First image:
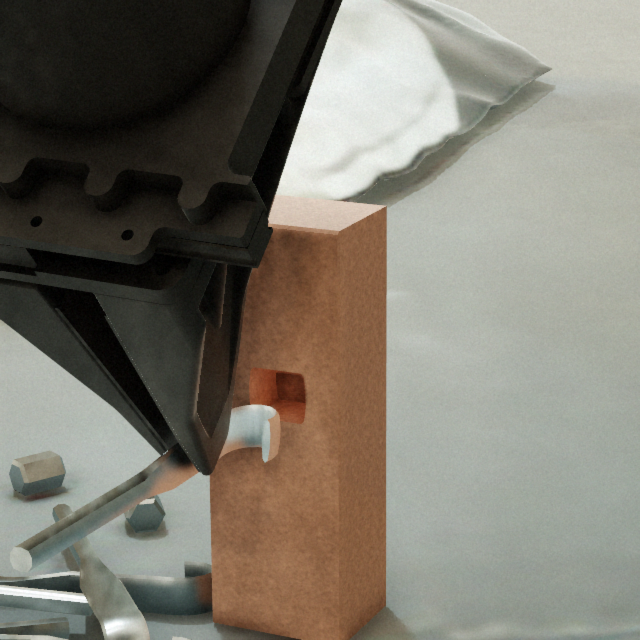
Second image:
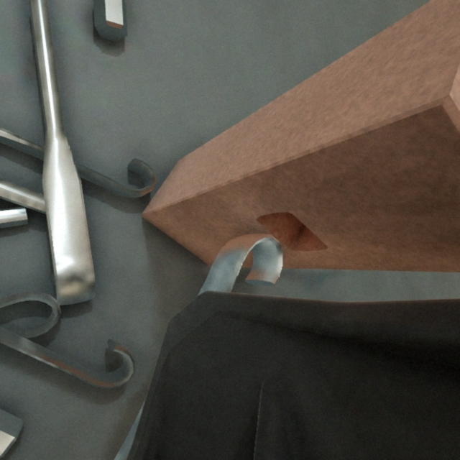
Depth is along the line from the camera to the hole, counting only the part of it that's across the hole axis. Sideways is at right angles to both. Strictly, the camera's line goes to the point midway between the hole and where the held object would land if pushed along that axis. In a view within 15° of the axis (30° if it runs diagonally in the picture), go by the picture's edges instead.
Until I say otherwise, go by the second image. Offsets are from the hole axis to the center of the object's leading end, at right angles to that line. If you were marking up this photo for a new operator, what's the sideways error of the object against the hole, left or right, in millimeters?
Left, 5.4 mm
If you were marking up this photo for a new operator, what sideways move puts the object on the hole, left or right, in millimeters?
Right, 5.4 mm
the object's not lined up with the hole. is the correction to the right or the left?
to the right
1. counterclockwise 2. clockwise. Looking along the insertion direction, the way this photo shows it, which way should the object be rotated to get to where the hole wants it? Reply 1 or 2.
1
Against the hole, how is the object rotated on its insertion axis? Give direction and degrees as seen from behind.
Clockwise 3°
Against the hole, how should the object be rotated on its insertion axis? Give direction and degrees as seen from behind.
Anticlockwise 3°
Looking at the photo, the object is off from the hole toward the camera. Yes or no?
No
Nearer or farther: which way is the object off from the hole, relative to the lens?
Farther
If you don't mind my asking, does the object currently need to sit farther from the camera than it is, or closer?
closer
